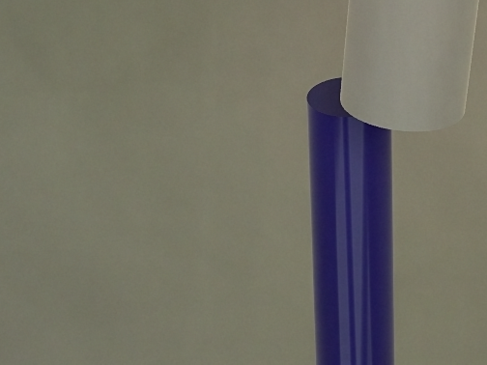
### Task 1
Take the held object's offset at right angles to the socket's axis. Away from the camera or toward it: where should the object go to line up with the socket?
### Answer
Toward it
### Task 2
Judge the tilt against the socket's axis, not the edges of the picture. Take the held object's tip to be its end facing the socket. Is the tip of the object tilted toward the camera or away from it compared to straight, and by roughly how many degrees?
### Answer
Toward the camera, 4°
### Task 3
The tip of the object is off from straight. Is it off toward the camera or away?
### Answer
toward
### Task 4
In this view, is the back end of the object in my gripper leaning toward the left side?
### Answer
No
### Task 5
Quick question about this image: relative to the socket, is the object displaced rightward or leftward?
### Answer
It's displaced leftward.
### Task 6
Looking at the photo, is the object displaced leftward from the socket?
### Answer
Yes
